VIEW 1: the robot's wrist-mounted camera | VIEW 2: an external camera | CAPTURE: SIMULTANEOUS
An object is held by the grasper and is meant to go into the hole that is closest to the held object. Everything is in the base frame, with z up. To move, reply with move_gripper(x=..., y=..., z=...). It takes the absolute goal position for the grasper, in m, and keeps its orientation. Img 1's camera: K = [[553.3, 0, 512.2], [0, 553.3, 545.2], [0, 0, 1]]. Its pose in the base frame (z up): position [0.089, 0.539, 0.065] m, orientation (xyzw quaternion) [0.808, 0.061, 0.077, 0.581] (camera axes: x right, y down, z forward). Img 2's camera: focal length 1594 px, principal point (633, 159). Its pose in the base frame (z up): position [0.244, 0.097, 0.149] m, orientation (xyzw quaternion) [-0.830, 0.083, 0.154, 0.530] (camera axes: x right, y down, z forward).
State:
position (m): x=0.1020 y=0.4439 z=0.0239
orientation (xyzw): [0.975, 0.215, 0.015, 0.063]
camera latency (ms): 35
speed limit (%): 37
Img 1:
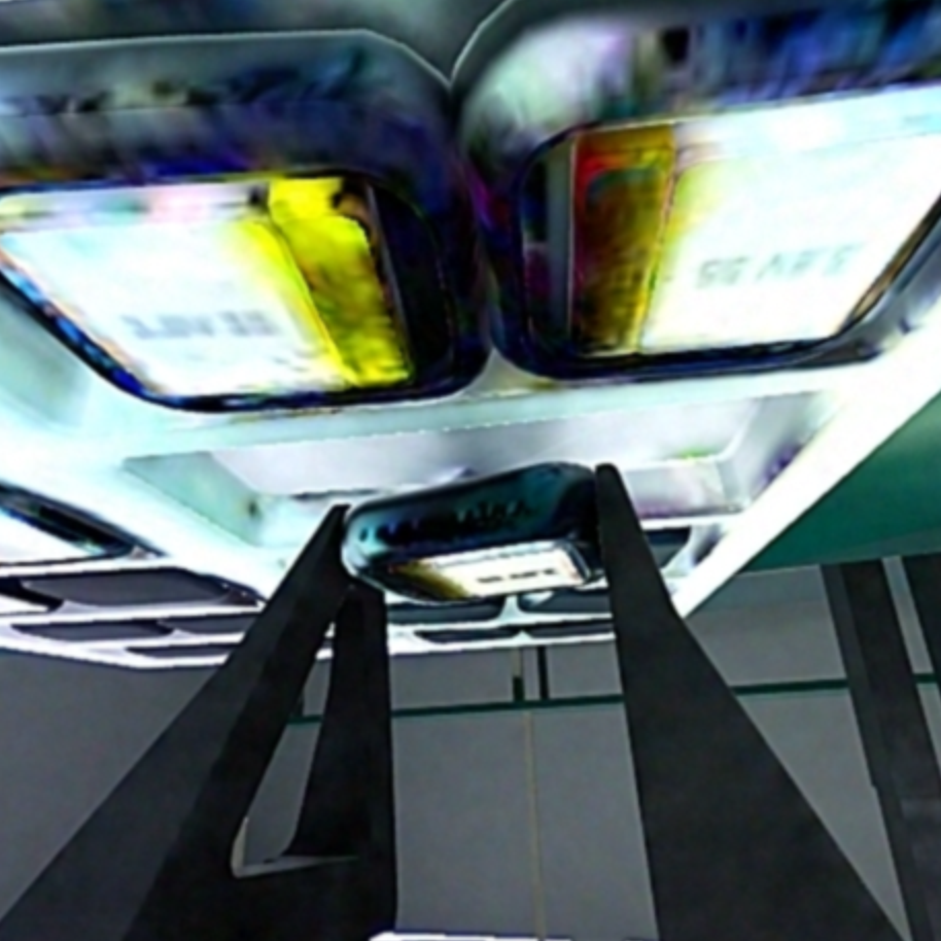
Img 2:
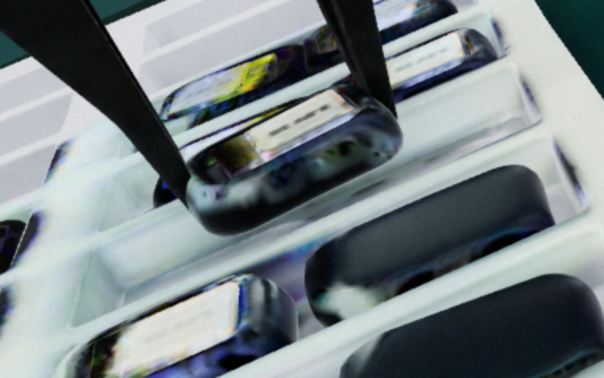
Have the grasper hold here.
move_gripper(x=0.1020, y=0.4439, z=0.0239)
